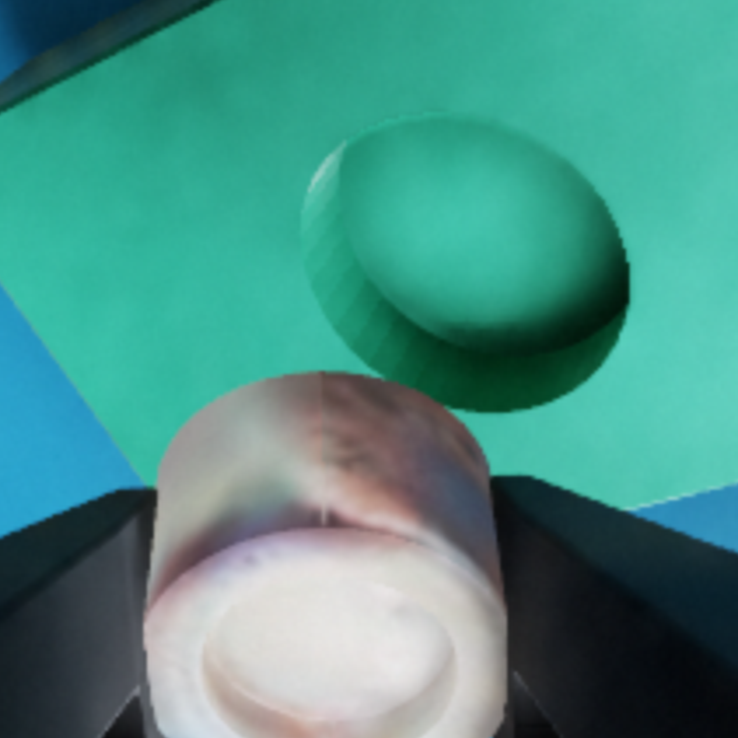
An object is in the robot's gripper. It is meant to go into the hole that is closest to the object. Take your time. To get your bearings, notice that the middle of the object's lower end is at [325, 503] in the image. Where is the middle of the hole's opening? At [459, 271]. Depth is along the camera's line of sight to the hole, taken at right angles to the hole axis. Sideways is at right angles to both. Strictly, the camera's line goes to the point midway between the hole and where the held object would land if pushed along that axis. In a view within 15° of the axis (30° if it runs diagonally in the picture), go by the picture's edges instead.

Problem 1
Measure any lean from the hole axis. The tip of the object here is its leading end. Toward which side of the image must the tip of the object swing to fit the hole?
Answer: Right
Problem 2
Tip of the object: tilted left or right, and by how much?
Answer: Left by 19°
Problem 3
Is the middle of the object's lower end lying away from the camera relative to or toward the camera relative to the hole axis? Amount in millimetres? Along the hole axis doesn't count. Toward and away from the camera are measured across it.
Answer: 0 mm
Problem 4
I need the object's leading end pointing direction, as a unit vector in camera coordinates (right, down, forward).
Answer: [-0.05, -0.61, 0.79]
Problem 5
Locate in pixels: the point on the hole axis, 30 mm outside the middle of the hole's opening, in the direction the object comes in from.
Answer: [331, 497]
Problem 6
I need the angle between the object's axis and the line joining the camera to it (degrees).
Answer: 41°
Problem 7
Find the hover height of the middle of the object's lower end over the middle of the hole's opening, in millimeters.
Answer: 30 mm
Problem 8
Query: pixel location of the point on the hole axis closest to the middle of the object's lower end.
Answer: [329, 501]
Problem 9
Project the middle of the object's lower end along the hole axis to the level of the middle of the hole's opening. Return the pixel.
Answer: [456, 274]
